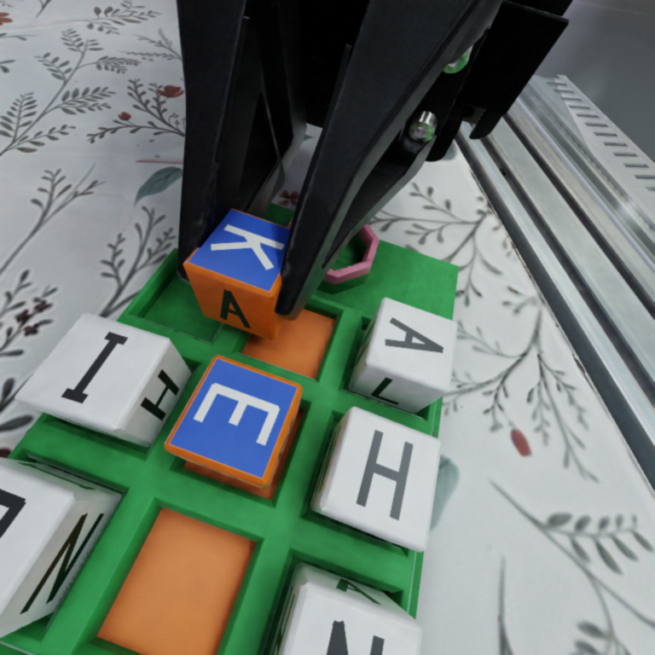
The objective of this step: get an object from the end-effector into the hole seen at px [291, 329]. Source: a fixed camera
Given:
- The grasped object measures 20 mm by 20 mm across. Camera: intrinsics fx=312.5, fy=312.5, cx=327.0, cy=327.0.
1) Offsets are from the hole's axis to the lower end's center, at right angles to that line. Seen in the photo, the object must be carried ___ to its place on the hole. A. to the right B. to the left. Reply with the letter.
A
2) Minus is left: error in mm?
-10 mm
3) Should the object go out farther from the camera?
No
